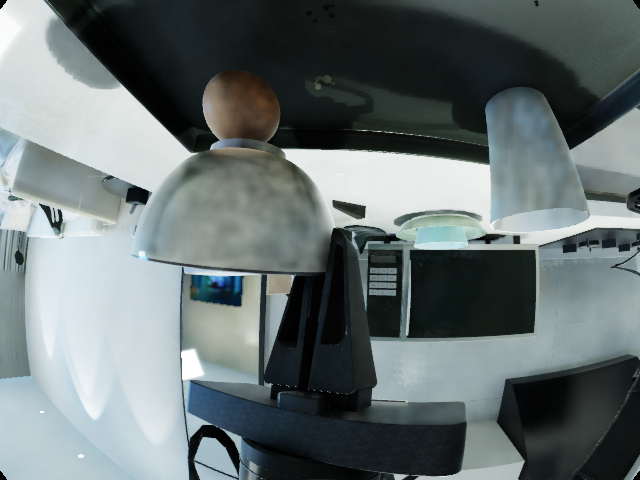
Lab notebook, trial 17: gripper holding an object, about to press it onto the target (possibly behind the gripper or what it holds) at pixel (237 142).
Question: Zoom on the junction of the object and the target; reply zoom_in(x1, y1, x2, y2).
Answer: zoom_in(150, 110, 350, 310)
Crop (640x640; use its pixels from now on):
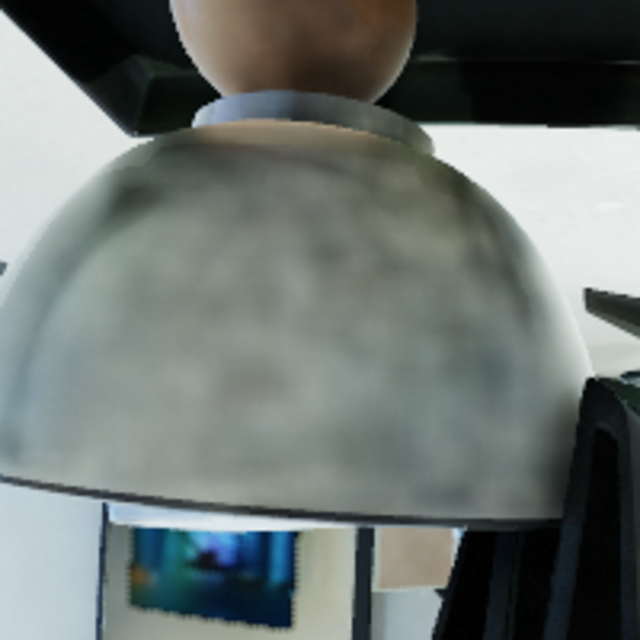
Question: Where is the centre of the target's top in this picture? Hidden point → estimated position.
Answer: [281, 104]
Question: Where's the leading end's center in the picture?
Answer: [313, 139]
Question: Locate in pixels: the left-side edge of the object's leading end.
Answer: [193, 125]
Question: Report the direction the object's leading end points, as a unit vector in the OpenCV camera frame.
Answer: [0.08, -1.00, 0.05]
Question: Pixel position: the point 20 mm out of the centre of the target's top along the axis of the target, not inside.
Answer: [264, 207]
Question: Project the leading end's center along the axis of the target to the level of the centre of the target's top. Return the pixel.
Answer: [315, 125]
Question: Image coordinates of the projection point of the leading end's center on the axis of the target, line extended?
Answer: [278, 118]
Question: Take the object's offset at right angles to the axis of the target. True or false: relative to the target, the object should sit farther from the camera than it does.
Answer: False
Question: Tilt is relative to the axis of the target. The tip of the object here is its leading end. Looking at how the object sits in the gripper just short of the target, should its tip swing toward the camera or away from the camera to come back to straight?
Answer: Its tip should swing 6.1° away from the camera.
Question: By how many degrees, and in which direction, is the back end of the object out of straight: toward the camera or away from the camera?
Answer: 6.1°, away from the camera
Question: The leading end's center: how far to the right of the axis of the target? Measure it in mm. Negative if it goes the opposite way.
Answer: 7
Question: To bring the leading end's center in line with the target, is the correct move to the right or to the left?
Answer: Left
